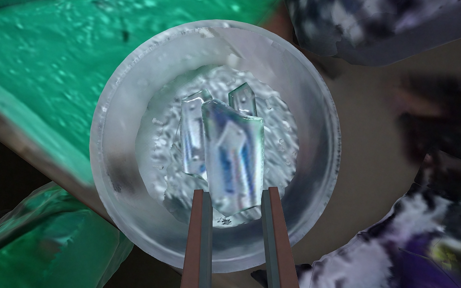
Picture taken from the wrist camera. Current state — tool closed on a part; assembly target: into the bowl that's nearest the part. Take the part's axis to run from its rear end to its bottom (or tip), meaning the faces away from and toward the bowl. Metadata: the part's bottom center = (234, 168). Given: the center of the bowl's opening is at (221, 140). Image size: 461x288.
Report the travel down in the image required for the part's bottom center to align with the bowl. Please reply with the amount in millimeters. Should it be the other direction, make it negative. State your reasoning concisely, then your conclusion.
Bottom at (234, 168), bowl at (221, 140)
Gap along the axis ≈ 13.1 mm
Pushed straight in, it lands at (231, 167)
Its miss has a component of 26.4 px down in the image
Scale that way ≈ 1.74 px/mm
Offset = 26.4 / 1.74 = 15.2 mm
=> -15.2
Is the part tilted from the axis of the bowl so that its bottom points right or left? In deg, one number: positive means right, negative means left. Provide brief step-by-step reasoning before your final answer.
Bottom at (234, 168)
10 mm back along its center line: (234, 175)
If it were straight, that would be at (236, 169)
The difference has a component of 1.5 px left
At about 2.06 px/mm, that's 1.5 / 2.06 = 0.7 mm
Its rear end leans asin(0.7 / 10) = 4° that way, so its bottom points right
=> 4
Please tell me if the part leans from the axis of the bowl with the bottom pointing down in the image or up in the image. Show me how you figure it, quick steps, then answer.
Bottom at (234, 168)
10 mm back along its center line: (234, 175)
If it were straight, that would be at (236, 169)
The difference has a component of 5.8 px down in the image
At about 2.1 px/mm, that's 5.8 / 2.1 = 2.8 mm
Its rear end leans asin(2.8 / 10) = 16° that way, so its bottom points up in the image
=> Up
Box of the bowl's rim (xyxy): [98, 27, 332, 263]
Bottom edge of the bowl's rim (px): (220, 264)
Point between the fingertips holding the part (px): (236, 200)
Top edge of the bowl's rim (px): (221, 26)
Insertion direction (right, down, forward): [-0.09, 0.08, 0.99]
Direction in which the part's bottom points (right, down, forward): [-0.01, -0.20, 0.98]
